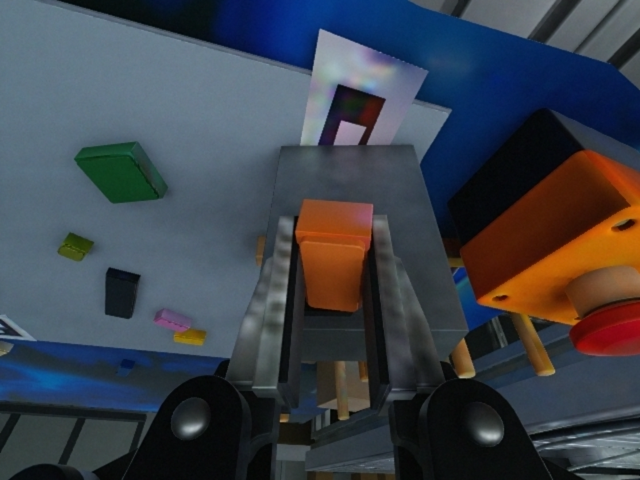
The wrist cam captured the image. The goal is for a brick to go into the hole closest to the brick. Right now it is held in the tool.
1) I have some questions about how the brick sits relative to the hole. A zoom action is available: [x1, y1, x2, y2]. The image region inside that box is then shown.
[200, 190, 430, 420]
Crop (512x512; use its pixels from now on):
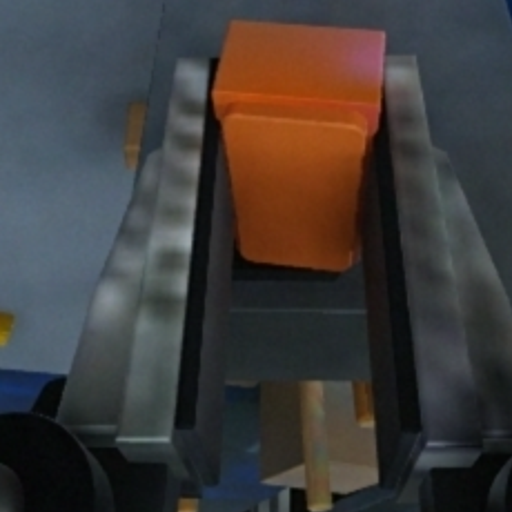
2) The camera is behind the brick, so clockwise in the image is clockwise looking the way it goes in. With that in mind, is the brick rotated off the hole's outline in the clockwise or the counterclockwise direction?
It's rotated off in the clockwise direction.
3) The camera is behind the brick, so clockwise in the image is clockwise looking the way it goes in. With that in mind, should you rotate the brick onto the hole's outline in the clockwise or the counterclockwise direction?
Rotate it in the counterclockwise direction.
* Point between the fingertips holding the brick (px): [296, 133]
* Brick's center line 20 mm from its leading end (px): [299, 140]
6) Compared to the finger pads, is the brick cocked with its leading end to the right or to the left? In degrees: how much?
0°
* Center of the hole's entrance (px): [263, 220]
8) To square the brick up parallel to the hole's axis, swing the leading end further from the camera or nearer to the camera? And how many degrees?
1° nearer
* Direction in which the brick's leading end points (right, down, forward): [0.04, 0.63, 0.78]
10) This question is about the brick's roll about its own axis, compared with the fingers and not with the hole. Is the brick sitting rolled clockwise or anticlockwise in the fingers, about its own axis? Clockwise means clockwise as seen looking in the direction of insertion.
Clockwise
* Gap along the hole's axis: 13.7 mm
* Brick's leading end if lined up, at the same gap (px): [260, 170]
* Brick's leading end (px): [300, 230]
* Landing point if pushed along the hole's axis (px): [299, 277]
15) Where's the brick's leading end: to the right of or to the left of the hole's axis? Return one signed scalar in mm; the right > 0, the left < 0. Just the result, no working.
5.2
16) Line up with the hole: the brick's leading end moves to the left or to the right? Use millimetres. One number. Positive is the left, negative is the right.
5.2
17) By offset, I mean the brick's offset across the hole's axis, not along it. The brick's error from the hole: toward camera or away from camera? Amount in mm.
Toward camera, 9.7 mm.
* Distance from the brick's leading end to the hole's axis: 11.0 mm
